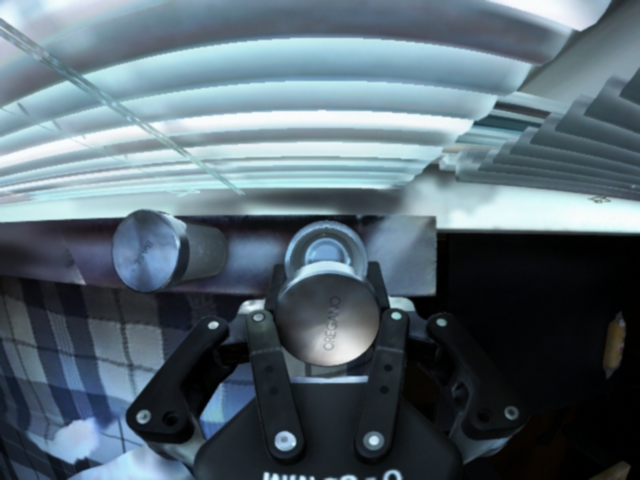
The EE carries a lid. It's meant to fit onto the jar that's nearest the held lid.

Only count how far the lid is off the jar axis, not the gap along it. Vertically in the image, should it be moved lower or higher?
Higher
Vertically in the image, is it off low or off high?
Low
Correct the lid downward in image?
No
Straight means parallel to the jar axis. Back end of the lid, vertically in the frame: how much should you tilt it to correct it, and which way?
14°, up
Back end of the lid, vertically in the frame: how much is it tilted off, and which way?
14°, down
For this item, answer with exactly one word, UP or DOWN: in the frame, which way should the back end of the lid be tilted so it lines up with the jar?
UP
